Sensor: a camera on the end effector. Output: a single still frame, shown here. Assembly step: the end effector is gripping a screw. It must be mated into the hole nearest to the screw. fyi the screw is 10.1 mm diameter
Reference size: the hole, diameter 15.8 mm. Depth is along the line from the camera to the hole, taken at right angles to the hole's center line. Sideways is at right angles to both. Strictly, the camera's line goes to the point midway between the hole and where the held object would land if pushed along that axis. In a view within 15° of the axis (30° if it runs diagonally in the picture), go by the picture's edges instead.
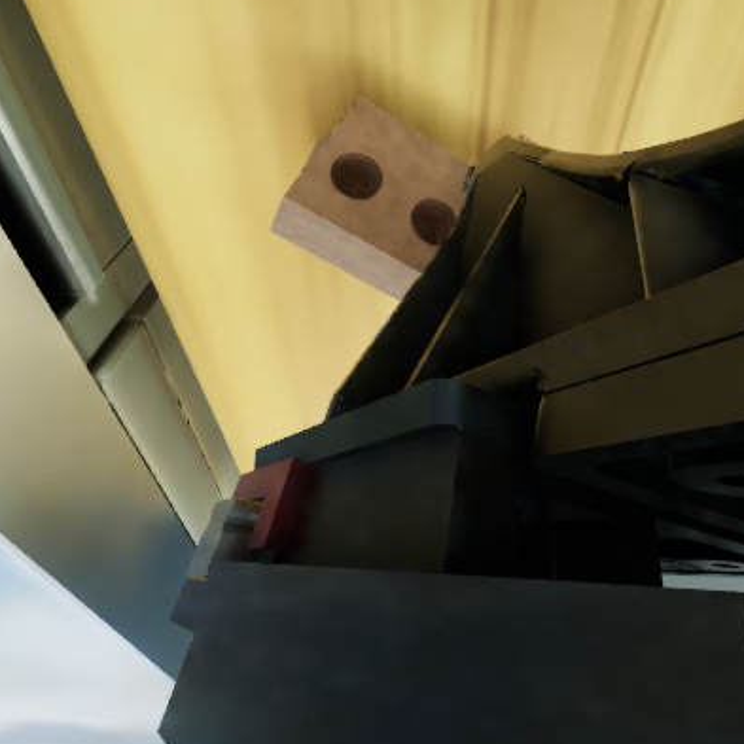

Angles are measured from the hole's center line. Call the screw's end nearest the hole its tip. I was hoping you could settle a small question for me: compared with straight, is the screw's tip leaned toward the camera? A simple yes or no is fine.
Yes
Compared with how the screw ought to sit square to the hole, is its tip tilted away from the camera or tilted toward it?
Toward it
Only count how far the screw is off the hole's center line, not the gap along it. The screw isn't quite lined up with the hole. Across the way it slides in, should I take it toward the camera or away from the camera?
toward
